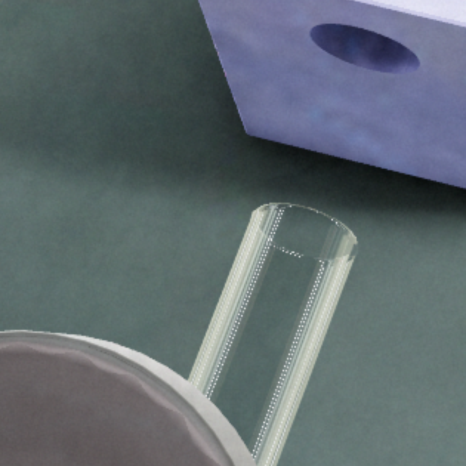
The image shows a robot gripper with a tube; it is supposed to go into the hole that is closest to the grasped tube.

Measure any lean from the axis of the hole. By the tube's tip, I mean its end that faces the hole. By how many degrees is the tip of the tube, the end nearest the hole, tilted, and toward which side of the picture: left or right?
2° to the right
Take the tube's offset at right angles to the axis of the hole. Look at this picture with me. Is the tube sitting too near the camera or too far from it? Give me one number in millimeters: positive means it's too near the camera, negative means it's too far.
-2.6 mm
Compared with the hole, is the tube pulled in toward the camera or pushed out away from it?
Pushed out
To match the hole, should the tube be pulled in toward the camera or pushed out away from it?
Pulled in
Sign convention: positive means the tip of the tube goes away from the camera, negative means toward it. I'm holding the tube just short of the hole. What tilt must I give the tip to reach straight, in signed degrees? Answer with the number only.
-13
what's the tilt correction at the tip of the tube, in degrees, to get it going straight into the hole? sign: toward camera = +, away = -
+13°
